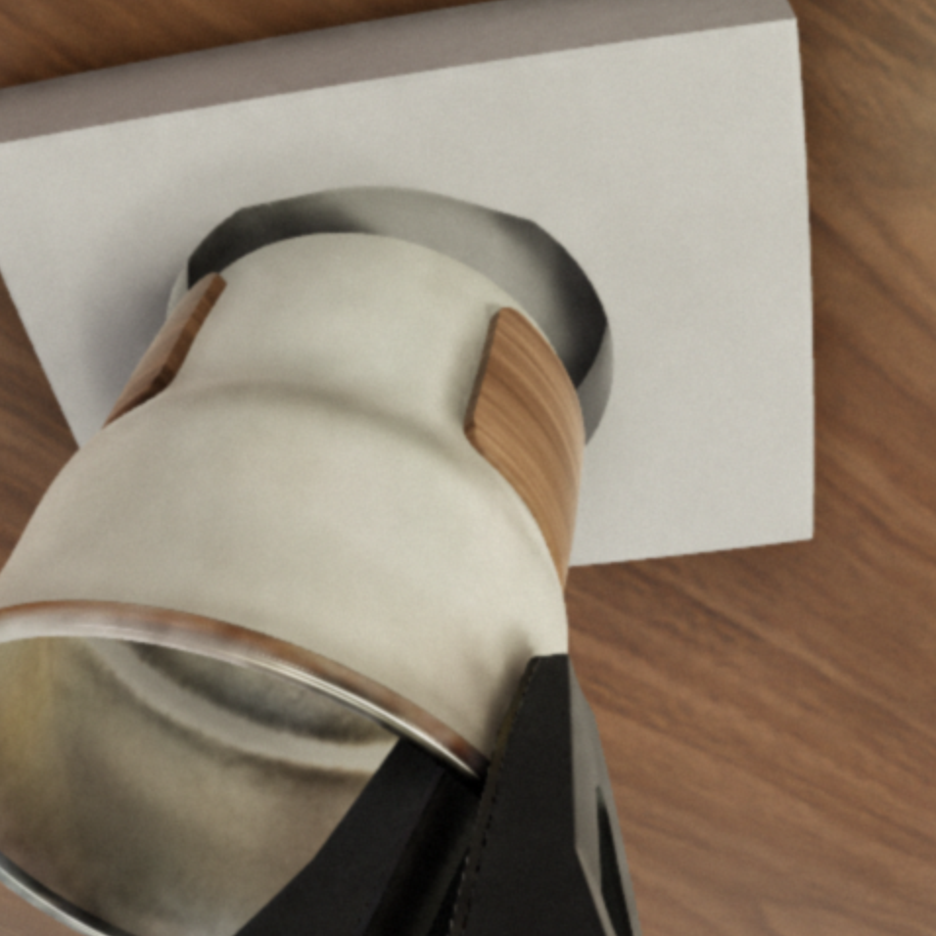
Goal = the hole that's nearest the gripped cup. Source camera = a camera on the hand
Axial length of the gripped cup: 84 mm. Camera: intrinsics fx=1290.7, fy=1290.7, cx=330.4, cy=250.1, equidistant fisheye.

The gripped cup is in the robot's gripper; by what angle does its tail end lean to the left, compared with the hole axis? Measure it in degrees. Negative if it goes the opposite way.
7

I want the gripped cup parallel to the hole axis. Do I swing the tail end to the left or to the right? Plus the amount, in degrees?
7° right

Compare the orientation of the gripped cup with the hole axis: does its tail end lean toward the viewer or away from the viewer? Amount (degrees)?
1° toward

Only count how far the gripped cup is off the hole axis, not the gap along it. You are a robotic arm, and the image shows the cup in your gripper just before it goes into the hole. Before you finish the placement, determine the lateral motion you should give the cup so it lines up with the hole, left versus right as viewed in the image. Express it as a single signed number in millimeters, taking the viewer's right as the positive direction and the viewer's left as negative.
+1.6 mm

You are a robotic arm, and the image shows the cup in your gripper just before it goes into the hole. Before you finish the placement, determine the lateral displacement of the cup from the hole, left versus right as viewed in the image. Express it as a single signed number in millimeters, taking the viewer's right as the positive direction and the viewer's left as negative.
-1.6 mm

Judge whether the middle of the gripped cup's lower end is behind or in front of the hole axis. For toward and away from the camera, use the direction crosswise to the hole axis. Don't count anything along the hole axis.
behind

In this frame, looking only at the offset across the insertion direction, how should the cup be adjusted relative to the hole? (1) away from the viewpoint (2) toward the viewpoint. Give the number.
2

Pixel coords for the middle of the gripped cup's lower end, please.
[370, 404]

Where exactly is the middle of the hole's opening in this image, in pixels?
[386, 368]

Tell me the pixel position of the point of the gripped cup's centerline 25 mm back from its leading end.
[332, 510]

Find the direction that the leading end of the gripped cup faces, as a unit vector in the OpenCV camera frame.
[0.24, -0.52, 0.82]

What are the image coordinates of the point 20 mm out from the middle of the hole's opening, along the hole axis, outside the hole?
[373, 453]

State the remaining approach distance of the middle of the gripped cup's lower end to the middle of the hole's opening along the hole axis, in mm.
3.8 mm

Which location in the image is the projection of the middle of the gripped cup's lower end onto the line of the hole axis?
[384, 383]

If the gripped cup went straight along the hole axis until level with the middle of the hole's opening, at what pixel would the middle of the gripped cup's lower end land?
[373, 389]
